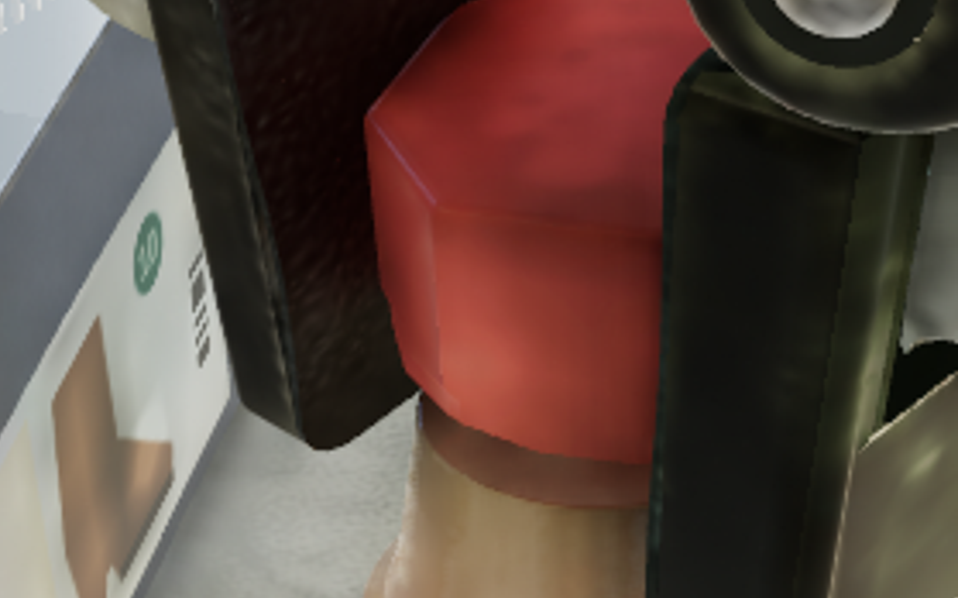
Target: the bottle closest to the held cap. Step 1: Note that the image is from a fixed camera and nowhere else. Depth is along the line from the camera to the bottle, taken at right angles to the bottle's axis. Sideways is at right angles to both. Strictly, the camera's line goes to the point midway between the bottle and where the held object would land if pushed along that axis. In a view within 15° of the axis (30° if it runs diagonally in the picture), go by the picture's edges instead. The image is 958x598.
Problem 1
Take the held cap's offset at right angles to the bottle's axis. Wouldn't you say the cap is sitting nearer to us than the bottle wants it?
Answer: Yes

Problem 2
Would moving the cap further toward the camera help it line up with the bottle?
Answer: No

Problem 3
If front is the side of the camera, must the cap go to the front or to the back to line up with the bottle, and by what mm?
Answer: To the back, 0.6 mm.

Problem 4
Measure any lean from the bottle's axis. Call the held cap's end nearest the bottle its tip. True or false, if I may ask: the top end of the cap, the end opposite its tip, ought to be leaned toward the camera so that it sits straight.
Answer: False

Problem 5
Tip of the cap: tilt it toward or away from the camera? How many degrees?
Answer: Toward, 4°

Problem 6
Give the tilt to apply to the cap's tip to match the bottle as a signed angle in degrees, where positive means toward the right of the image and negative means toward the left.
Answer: -2°

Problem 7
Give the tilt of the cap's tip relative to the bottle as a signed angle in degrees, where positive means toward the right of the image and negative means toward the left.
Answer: +2°

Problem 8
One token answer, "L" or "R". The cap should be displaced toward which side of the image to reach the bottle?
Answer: L

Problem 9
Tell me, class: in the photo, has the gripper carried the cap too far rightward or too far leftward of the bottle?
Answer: It has carried it too far rightward.
